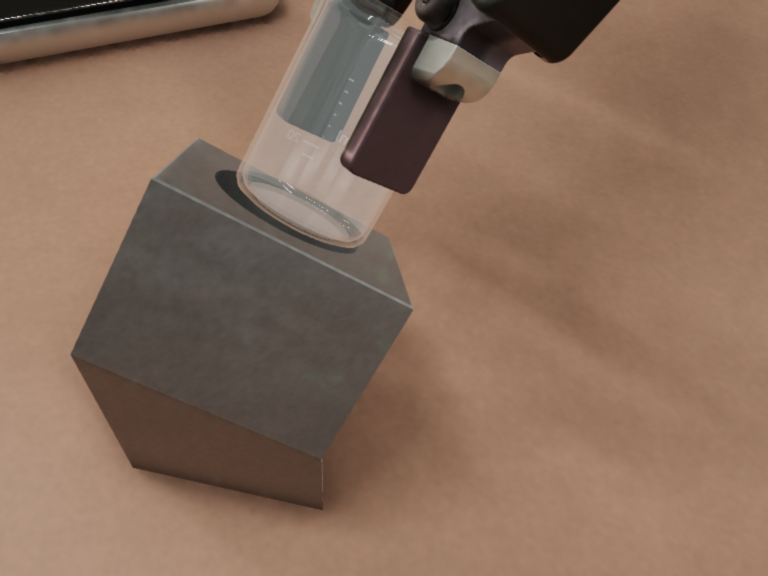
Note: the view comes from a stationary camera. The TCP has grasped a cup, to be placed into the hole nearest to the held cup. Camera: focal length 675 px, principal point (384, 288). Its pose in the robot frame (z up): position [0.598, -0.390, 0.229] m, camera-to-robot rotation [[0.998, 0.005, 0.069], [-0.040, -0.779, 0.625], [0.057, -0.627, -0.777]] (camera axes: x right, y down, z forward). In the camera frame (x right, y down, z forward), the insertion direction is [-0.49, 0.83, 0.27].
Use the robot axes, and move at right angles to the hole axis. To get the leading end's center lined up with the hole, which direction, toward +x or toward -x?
-x
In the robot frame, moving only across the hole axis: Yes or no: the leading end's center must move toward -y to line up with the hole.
No
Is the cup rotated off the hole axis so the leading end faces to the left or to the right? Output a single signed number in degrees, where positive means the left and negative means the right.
0
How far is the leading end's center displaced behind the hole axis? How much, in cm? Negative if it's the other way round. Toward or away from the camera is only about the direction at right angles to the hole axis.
-0.14
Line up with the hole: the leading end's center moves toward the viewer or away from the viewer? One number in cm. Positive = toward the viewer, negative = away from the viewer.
-0.14
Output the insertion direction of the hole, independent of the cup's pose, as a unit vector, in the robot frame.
[-0.47, -0.46, -0.76]
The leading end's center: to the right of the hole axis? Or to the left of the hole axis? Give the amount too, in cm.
Right, 0.29 cm
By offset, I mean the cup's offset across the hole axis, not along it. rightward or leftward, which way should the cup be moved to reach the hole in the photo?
leftward
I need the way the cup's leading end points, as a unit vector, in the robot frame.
[-0.47, -0.47, -0.75]
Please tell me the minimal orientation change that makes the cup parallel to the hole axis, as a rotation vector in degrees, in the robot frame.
[1, 0, 0]
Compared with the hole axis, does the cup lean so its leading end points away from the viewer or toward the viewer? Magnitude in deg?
Toward, 1°
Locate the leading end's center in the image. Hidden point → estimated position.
(297, 215)
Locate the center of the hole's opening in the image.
(289, 210)
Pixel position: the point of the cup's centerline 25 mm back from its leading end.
(336, 142)
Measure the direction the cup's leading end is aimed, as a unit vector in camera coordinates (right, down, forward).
[-0.50, 0.83, 0.25]
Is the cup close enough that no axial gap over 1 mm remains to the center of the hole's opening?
Yes
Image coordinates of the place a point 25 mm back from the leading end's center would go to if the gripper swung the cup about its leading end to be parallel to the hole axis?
(336, 142)
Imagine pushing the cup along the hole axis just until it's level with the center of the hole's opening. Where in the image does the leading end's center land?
(296, 216)
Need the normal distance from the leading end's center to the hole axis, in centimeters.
0.32 cm
